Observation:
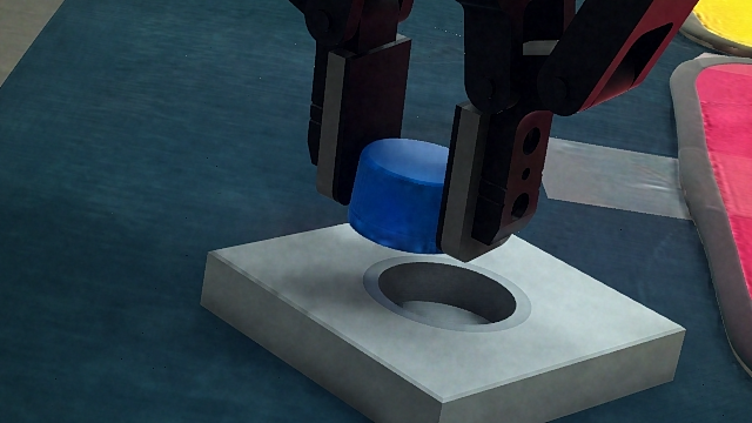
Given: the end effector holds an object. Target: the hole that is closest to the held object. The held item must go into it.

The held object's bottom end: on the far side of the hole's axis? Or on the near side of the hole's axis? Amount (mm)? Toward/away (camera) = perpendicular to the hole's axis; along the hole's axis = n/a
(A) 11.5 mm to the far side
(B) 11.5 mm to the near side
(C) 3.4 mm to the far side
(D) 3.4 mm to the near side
C
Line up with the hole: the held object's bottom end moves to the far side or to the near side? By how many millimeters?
near side, 3.4 mm
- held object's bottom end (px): (409, 229)
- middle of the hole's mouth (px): (447, 292)
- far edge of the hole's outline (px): (451, 265)
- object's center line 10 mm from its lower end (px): (417, 189)
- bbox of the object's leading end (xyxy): [347, 203, 472, 256]
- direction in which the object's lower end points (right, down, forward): [-0.18, 0.91, 0.37]
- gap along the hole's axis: 12.4 mm
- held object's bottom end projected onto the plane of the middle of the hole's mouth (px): (400, 277)
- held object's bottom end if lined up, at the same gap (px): (456, 244)
